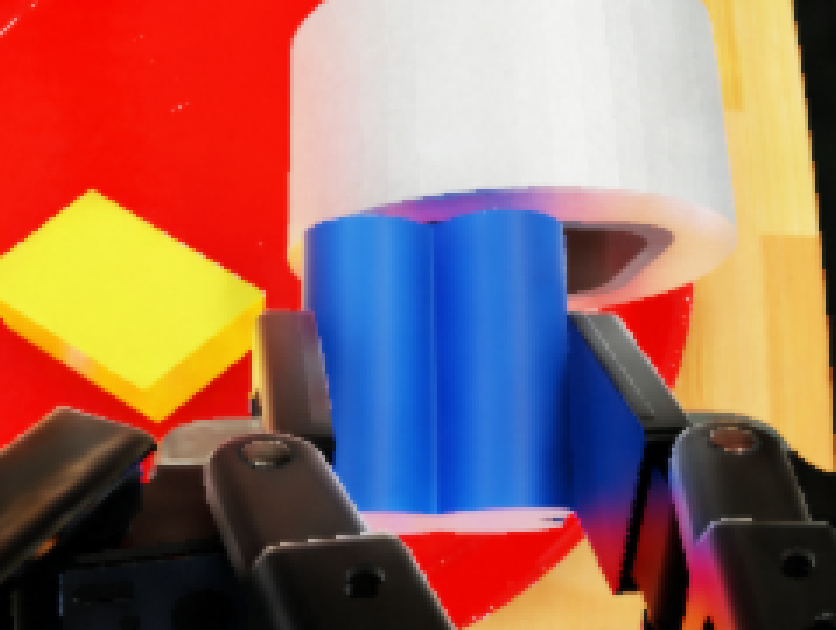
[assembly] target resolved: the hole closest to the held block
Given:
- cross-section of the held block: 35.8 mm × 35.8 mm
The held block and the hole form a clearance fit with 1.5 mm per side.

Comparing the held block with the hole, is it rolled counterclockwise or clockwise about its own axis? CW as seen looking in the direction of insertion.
counterclockwise
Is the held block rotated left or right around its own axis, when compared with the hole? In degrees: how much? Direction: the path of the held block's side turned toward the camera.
11° left
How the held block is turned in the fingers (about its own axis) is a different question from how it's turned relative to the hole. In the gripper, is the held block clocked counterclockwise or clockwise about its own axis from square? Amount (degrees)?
11° counterclockwise
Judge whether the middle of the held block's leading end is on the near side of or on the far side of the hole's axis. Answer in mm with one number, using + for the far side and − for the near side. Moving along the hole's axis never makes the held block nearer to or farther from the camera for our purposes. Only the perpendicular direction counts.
-26
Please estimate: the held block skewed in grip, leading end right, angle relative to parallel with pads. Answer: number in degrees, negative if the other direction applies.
1
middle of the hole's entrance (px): (513, 264)
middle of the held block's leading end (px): (434, 250)
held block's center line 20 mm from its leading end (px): (437, 388)
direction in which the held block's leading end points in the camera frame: [0.04, -0.91, 0.42]
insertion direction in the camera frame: [0.04, -0.91, 0.41]
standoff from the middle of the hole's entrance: 5 mm
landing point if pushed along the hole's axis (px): (433, 218)
